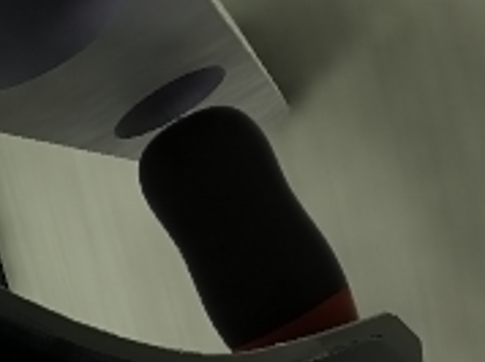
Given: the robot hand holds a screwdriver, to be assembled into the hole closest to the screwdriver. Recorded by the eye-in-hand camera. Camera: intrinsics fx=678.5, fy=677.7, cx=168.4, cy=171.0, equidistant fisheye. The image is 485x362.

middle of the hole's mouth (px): (170, 103)
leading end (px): (181, 124)
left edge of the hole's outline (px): (115, 137)
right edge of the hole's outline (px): (225, 70)
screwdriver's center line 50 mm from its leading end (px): (293, 324)
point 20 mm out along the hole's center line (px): (213, 175)
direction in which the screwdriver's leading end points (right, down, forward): [-0.48, -0.86, 0.19]
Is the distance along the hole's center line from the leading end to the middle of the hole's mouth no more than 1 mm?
no
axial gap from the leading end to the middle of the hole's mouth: 8 mm
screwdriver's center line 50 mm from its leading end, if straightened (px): (298, 321)
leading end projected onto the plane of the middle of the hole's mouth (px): (163, 95)
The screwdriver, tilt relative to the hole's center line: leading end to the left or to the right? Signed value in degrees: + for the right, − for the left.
1
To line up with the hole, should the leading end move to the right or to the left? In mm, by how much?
0 mm
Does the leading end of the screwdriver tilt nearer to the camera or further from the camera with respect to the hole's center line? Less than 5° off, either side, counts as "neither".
neither
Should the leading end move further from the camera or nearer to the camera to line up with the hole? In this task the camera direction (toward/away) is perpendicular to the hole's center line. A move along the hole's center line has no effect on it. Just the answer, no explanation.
further
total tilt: 1°
